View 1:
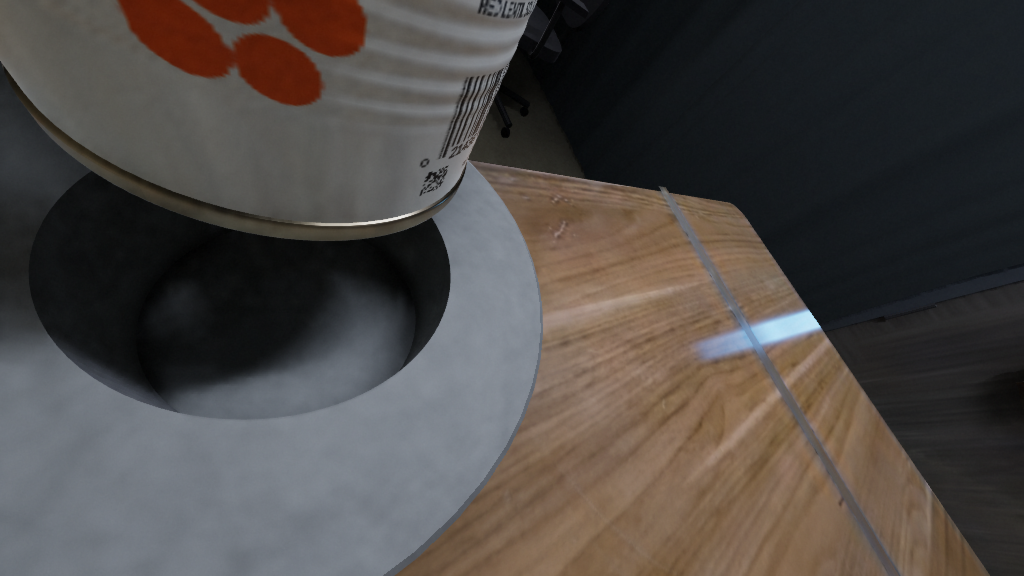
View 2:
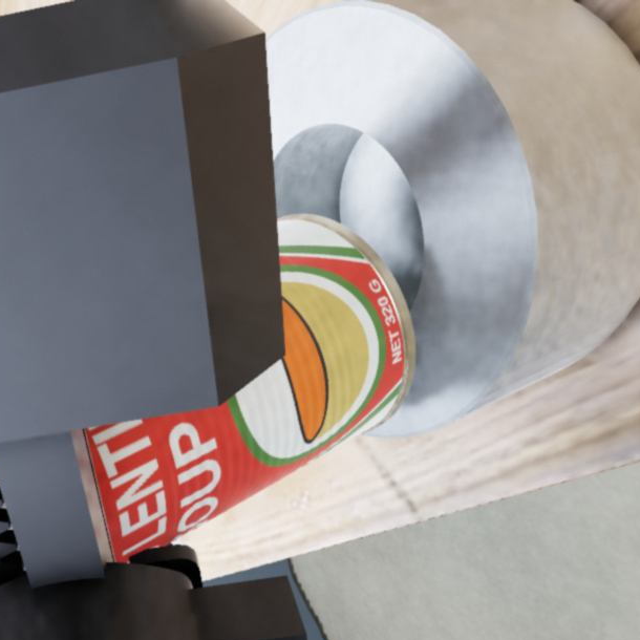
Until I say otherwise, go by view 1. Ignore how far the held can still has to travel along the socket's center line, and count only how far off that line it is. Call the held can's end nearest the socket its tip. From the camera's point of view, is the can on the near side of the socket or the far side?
The far side.
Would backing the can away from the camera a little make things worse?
Yes
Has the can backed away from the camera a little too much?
Yes
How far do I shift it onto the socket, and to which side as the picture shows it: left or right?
1.7 mm to the left
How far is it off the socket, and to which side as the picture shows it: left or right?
1.7 mm to the right
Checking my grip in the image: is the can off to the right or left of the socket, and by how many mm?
Right, 1.7 mm
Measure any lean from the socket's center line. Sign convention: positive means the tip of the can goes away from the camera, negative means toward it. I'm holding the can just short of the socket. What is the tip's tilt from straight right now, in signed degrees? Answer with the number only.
-4
